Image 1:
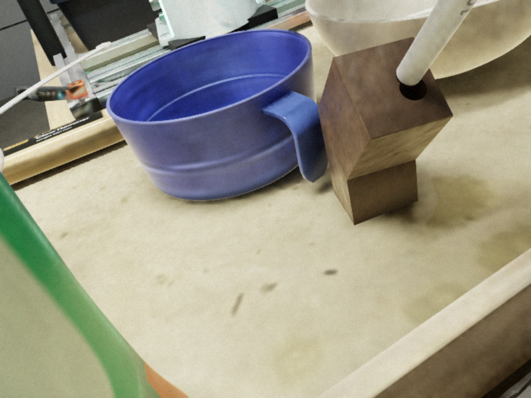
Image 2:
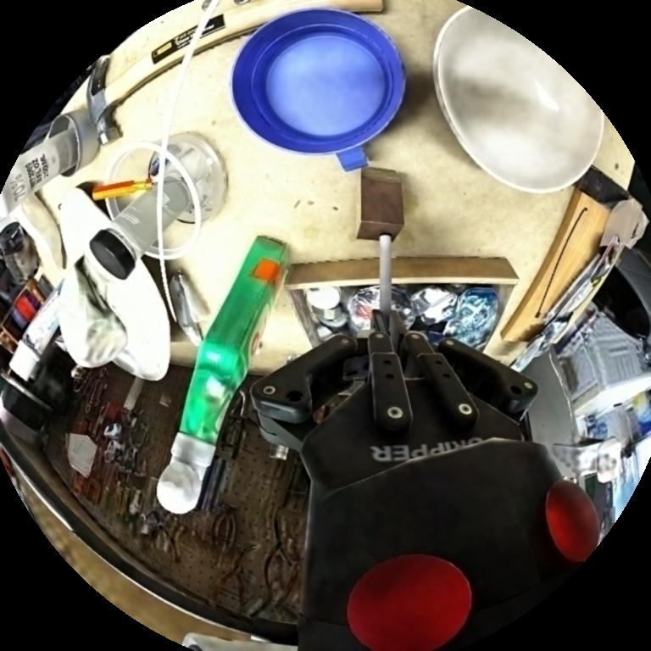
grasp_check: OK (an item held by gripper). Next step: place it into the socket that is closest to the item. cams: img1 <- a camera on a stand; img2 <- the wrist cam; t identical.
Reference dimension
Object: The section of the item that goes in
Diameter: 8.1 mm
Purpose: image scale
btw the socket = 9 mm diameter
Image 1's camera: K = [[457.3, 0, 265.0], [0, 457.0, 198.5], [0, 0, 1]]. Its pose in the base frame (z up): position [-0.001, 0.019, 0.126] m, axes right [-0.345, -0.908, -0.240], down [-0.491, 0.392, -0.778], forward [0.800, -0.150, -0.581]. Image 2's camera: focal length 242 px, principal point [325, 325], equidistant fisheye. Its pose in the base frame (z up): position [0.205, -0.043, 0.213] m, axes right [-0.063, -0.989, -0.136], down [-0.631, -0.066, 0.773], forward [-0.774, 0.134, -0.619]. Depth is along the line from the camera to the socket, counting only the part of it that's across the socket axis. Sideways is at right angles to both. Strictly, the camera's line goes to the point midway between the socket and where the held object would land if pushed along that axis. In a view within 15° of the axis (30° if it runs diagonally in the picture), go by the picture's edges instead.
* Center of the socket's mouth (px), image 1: [413, 88]
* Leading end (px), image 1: [407, 76]
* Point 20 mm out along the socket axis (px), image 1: [437, 49]
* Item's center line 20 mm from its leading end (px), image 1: [433, 37]
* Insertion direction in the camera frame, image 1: [-0.04, 0.32, 0.95]
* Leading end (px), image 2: [385, 235]
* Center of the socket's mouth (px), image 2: [385, 235]
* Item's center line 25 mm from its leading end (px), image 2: [385, 269]
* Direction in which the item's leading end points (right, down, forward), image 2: [0.03, -1.00, -0.02]
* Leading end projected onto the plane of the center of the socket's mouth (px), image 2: [385, 233]
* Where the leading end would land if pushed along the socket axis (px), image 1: [405, 80]

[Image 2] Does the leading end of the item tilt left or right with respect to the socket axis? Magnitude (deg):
0.4° left

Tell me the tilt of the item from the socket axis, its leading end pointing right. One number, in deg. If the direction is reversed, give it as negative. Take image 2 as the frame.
-0.4

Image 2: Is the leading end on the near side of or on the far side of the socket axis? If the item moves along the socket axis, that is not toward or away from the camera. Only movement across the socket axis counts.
Near side

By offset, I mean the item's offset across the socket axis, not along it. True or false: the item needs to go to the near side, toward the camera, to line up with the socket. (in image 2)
False

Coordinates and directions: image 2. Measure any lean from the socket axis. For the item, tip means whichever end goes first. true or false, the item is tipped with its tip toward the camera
true

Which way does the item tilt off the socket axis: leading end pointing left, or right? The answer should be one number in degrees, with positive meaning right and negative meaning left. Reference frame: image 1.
-2.1

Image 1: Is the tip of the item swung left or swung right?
It's swung left.
